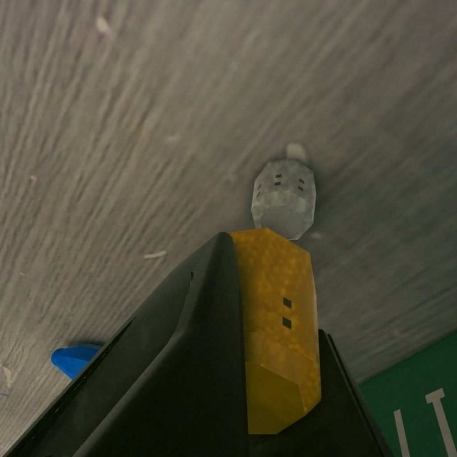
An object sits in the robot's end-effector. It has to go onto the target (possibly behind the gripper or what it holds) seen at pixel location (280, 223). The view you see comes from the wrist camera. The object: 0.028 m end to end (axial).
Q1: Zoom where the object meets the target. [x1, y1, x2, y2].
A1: [120, 130, 390, 400]
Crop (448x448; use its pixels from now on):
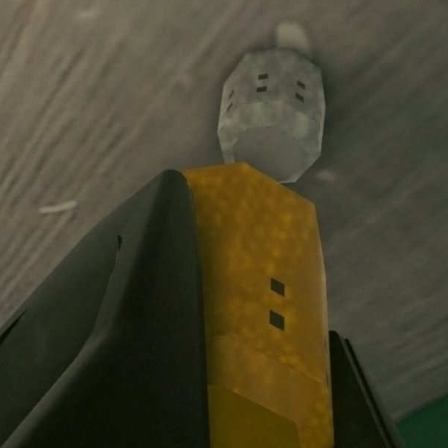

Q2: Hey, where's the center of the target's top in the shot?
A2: (267, 155)

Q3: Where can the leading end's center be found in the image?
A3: (221, 245)

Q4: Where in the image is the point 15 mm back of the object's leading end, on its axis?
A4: (212, 336)

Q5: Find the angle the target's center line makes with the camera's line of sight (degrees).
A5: 34 degrees

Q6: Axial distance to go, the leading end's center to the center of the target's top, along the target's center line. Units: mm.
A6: 20 mm

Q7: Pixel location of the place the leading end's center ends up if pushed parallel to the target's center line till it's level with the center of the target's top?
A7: (238, 159)

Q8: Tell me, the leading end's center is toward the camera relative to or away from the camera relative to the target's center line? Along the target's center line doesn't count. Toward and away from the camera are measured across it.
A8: away

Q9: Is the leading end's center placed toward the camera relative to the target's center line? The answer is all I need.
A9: no

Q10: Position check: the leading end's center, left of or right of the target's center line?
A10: left

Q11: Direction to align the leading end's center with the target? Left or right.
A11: right

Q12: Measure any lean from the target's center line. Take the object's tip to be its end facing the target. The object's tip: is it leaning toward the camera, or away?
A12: away

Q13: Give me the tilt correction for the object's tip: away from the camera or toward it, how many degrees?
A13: Toward the camera, 3°

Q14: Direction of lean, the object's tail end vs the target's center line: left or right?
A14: right

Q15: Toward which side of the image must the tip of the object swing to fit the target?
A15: Right
